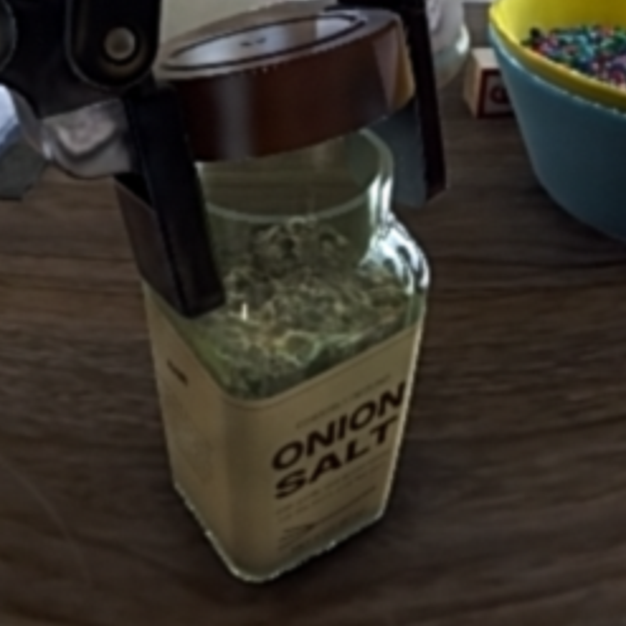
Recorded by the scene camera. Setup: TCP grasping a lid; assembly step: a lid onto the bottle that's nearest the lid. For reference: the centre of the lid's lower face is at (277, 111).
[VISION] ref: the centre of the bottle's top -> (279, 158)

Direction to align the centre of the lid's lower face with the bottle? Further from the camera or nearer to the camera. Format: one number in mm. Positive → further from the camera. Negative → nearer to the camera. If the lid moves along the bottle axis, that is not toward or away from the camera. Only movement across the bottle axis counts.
-0.6
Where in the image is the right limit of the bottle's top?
(393, 155)
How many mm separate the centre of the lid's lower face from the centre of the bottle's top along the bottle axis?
8.6 mm
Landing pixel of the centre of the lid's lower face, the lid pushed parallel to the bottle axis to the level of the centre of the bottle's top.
(277, 157)
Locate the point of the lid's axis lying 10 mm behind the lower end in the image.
(264, 53)
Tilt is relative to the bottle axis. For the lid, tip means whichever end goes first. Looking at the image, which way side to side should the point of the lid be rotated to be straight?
Left
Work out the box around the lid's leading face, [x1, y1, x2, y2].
[143, 72, 413, 162]
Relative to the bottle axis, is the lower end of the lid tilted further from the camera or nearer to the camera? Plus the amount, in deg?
nearer, 10°
